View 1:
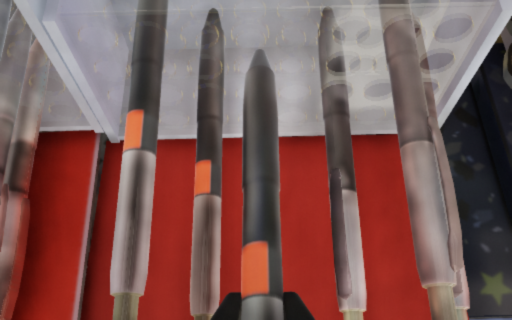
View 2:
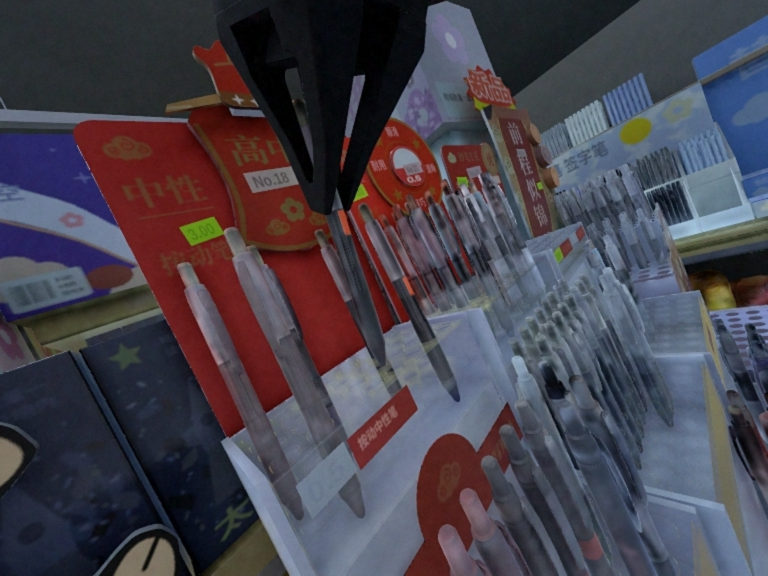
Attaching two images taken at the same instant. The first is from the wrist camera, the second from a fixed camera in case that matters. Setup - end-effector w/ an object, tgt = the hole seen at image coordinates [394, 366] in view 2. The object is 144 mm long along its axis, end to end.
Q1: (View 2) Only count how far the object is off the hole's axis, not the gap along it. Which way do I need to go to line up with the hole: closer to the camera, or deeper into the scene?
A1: Closer to the camera.
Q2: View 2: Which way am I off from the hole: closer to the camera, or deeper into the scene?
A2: Deeper into the scene.
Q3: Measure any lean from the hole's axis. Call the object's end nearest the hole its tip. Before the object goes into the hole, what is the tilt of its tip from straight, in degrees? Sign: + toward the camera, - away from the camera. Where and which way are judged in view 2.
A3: -7°
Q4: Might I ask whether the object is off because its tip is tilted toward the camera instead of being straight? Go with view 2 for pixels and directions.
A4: No
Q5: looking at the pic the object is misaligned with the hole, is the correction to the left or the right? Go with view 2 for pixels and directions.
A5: to the right
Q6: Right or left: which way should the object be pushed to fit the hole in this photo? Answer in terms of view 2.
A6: It should be pushed to the right.
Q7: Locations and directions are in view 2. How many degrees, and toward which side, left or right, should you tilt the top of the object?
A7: 6 degrees, left
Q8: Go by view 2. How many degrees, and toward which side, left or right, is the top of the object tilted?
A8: 6 degrees, right
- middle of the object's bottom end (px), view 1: [259, 51]
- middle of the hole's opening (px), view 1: [250, 35]
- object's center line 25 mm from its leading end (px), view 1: [260, 103]
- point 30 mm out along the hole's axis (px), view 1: [251, 108]
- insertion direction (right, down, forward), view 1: [-0.02, -0.88, 0.47]
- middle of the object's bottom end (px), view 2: [383, 365]
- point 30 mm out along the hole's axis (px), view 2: [373, 319]
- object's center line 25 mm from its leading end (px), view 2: [370, 326]
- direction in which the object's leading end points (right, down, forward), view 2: [0.29, 0.94, 0.18]
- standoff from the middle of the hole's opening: 3 mm
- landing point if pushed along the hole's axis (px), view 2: [385, 369]
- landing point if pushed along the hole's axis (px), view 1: [259, 45]
